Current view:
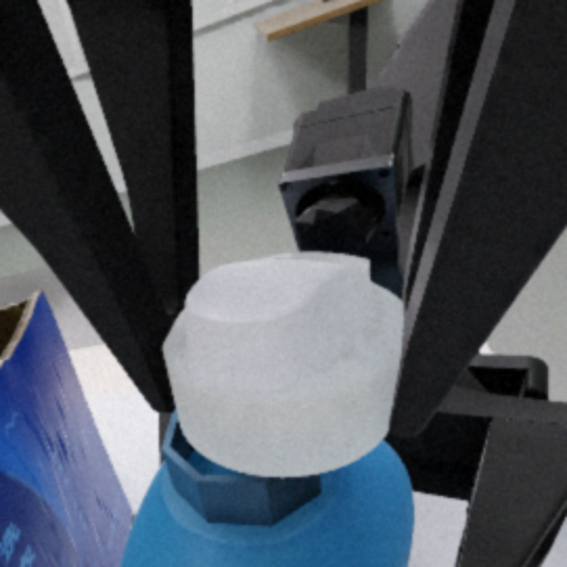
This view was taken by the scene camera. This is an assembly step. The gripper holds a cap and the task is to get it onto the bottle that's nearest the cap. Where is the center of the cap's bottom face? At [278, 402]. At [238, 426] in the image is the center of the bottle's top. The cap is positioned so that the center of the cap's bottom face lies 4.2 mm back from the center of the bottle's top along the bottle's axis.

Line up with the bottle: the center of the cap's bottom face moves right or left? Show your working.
Lower end at [278, 402], bottle at [238, 426]
Gap along the axis ≈ 4.2 mm
Pushed straight on, it lands at [280, 422]
Its miss has a component of 42.2 px right
Scale that way ≈ 6.33 px/mm
Offset = 42.2 / 6.33 = 6.7 mm
Answer: Left
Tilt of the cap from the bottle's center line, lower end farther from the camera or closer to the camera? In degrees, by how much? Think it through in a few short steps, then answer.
If it were straight, the cap would be seen about 51° from end-on
It's seen about 51° from end-on
Its top leans 51 - 51 = 0°
Answer: 0°
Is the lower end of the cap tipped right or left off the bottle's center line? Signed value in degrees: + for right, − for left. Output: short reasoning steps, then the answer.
Lower end at [278, 402]
20 mm back along its center line: [276, 284]
If it were straight, that would be at [265, 285]
The difference has a component of 10.3 px right
At about 8.12 px/mm, that's 10.3 / 8.12 = 1.3 mm
Its top leans asin(1.3 / 20) = 4° that way, so its lower end points left
Answer: -4
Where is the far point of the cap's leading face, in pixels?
[267, 347]
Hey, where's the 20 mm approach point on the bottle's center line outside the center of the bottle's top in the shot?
[219, 322]
